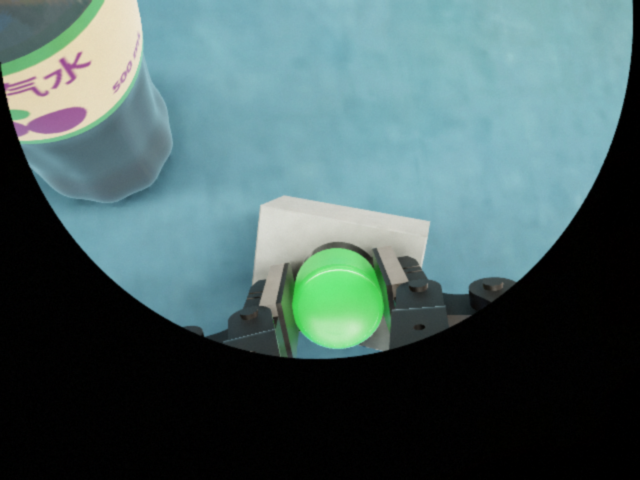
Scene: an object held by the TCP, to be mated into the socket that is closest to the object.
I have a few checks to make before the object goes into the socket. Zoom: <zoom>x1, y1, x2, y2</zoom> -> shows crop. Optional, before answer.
<zoom>270, 210, 400, 340</zoom>
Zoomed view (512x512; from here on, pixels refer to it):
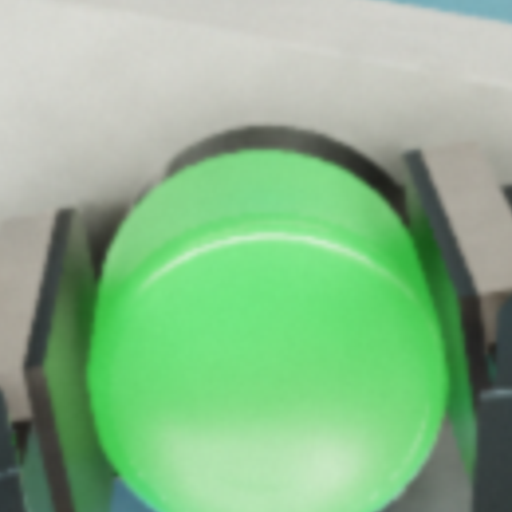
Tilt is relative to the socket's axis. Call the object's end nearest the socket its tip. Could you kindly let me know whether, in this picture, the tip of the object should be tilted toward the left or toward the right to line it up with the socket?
The tip should be tilted toward the right.
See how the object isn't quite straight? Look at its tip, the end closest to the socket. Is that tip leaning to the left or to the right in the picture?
Left
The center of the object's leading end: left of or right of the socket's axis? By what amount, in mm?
0.1 mm right
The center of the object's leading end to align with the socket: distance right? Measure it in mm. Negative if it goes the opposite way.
-0.1
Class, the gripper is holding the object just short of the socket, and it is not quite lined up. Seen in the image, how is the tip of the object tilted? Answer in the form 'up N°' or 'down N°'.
up 4°
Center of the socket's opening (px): [275, 286]
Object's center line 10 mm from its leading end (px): [265, 349]
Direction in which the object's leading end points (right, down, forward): [0.01, -0.28, 0.96]
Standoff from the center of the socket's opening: 6.7 mm
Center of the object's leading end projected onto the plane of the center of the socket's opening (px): [276, 285]
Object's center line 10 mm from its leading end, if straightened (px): [238, 341]
